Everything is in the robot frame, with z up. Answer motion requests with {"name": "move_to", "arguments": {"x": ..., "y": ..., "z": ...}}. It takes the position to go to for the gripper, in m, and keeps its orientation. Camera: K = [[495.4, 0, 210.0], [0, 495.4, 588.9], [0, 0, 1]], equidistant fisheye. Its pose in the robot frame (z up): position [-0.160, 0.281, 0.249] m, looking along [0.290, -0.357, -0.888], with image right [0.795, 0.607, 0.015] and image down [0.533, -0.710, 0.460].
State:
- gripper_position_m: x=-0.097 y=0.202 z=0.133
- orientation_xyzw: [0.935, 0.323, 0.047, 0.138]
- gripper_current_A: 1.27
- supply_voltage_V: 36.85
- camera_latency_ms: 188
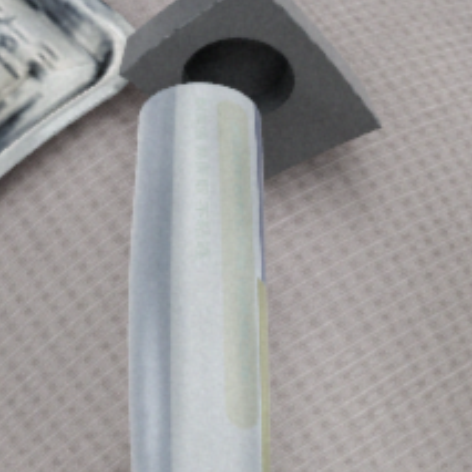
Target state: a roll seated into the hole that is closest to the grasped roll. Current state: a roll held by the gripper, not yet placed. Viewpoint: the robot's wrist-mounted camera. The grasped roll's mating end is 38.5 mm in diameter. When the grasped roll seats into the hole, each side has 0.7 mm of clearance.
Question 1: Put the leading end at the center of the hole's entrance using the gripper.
{"name": "move_to", "arguments": {"x": -0.101, "y": 0.230, "z": 0.119}}
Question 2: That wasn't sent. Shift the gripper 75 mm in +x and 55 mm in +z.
{"name": "move_to", "arguments": {"x": -0.022, "y": 0.202, "z": 0.188}}
